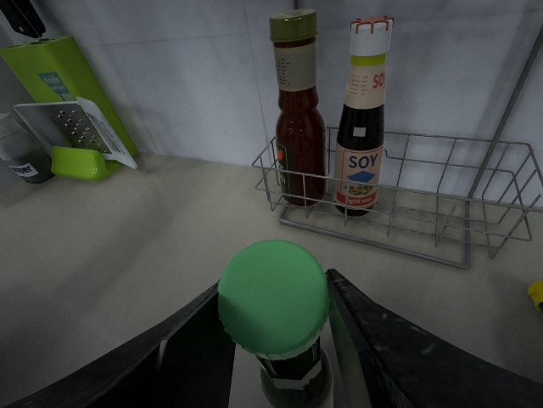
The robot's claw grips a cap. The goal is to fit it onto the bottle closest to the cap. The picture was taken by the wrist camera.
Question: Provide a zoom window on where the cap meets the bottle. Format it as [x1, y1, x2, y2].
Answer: [210, 220, 390, 400]
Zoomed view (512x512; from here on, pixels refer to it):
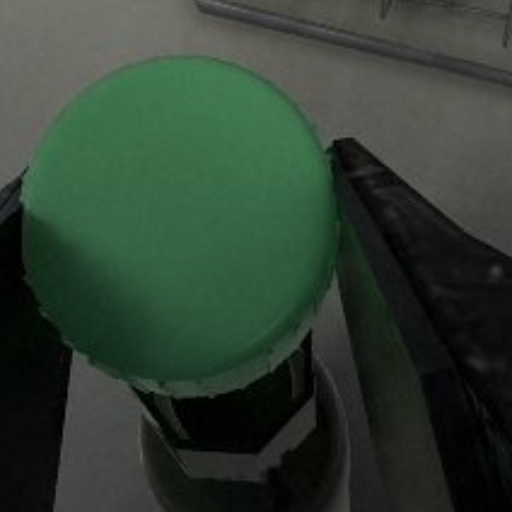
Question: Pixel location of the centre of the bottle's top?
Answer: (221, 348)
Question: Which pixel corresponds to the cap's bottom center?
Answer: (190, 236)
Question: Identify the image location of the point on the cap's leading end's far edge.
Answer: (156, 108)
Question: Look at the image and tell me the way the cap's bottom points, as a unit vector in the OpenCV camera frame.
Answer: [0.13, 0.56, 0.82]
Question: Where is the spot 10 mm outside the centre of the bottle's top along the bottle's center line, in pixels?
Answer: (215, 322)
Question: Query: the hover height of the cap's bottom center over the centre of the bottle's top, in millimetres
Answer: 36.9 mm
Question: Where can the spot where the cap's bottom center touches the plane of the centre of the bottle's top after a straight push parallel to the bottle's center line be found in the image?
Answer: (219, 347)
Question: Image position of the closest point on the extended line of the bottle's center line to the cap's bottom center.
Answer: (193, 236)
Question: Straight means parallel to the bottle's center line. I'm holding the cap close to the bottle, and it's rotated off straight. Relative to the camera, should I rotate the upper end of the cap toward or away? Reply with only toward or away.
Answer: away
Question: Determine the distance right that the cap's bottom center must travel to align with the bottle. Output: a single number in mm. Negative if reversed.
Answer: 0.4
